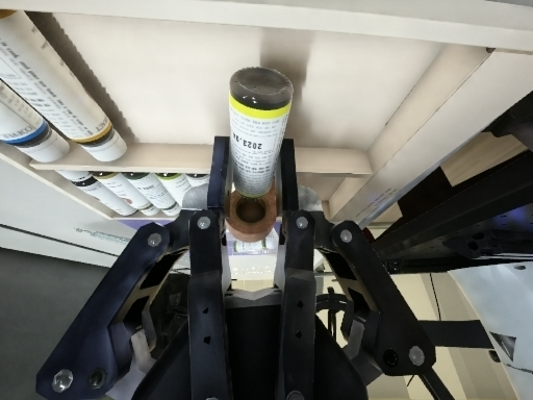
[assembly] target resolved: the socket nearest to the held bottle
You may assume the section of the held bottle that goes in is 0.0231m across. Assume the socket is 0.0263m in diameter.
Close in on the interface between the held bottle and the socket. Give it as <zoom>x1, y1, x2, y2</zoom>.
<zoom>120, 70, 350, 300</zoom>
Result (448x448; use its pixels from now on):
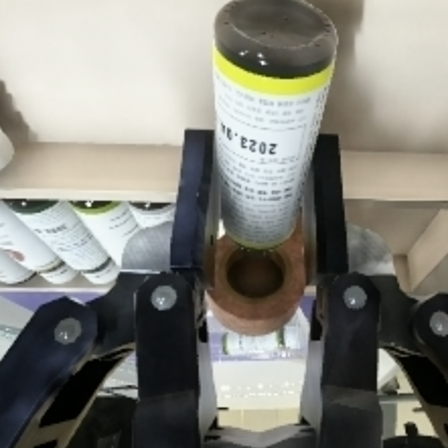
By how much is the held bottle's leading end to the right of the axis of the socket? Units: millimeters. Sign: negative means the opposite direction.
0
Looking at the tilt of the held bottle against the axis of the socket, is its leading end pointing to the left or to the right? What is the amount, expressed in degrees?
1.0° left
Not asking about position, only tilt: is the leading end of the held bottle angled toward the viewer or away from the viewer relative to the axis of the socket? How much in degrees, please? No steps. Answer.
3.5° toward
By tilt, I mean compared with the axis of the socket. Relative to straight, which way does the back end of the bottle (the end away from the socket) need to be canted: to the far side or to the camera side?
Camera side
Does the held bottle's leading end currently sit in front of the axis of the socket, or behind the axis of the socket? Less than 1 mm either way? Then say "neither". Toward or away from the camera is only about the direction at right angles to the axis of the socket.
in front
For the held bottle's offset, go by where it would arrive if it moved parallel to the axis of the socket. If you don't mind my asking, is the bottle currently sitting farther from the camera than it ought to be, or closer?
closer
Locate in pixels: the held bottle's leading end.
[257, 237]
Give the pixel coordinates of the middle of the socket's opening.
[255, 269]
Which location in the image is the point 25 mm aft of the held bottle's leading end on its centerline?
[261, 187]
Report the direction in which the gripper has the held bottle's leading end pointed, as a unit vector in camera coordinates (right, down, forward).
[-0.12, 0.52, 0.84]
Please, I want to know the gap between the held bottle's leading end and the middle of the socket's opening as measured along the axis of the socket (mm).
34
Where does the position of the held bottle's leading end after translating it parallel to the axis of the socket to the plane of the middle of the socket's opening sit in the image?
[254, 277]
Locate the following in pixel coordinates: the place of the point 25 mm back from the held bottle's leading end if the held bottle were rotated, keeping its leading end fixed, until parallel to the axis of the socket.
[259, 191]
